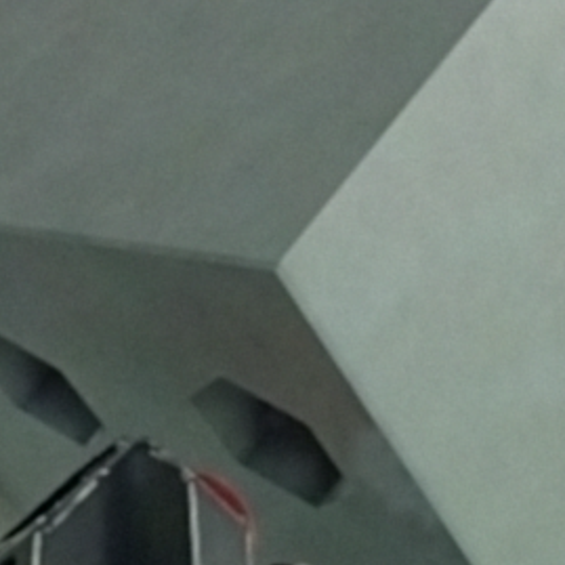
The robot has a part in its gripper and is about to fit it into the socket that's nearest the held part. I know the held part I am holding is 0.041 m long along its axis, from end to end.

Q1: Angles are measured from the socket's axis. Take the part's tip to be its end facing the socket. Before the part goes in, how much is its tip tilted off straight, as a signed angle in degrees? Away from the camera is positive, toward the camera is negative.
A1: -8.8°
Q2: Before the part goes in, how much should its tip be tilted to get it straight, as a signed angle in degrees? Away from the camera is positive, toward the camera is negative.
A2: +8.8°
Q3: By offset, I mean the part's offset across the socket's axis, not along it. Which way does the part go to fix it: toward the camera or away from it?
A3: Away from the camera, 4.0 mm.
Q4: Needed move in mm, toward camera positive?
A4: -4.0 mm
